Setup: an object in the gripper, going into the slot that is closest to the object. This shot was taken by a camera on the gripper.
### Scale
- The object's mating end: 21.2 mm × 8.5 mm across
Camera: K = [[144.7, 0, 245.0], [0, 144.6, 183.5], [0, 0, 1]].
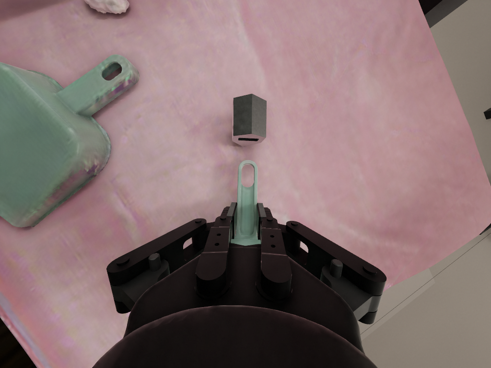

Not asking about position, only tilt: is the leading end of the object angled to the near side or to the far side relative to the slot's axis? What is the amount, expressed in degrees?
2° to the far side
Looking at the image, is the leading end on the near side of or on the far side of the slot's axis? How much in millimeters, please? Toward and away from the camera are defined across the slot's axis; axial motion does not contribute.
Hard to tell from this view: somewhere between 13 mm to the near side and 4 mm to the far side. A closer look or another angle would help.
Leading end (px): [248, 160]
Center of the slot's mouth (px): [248, 139]
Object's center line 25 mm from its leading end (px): [247, 183]
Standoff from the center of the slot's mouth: 24 mm
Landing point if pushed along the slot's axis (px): [248, 138]
